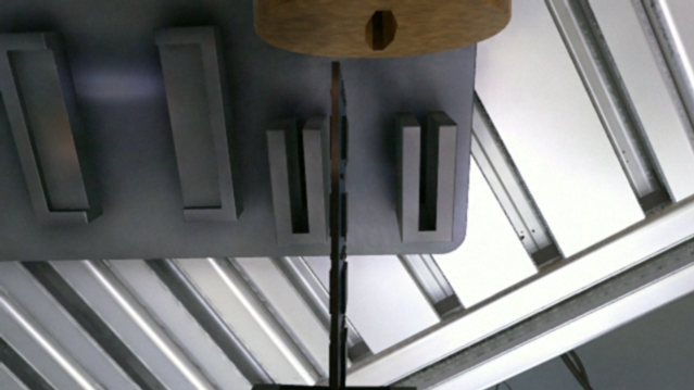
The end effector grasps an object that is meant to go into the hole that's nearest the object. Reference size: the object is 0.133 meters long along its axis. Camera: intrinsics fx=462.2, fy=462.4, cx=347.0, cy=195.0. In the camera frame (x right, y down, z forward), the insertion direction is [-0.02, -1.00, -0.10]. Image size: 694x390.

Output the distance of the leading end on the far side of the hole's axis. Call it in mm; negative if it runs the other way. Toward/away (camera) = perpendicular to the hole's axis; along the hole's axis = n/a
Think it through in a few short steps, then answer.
Leading end at (340,80), hole at (380,33)
Gap along the axis ≈ 10.7 mm
Pushed straight in, it lands at (338,26)
Its miss has a component of 8.0 px nearer to the camera
Scale that way ≈ 1.24 px/mm
Offset = 8.0 / 1.24 = 6.5 mm
Final answer: -6.5
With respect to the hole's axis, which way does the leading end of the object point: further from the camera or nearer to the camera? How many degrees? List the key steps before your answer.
If it were straight, the object would be seen about 82° from end-on
It's seen about 78° from end-on
Its tail end leans 82 - 78 = 4° nearer to the camera, so its leading end points further from the camera
Final answer: 4° further
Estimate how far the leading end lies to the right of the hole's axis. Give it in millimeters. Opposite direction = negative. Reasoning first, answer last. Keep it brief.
Leading end at (340,80), hole at (380,33)
Gap along the axis ≈ 10.7 mm
Pushed straight in, it lands at (338,26)
Its miss has a component of 41.2 px to the left
Scale that way ≈ 4.79 px/mm
Offset = 41.2 / 4.79 = 8.6 mm
Final answer: -8.6
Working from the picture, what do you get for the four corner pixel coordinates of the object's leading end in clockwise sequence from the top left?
(331,61), (339,61), (346,94), (340,94)
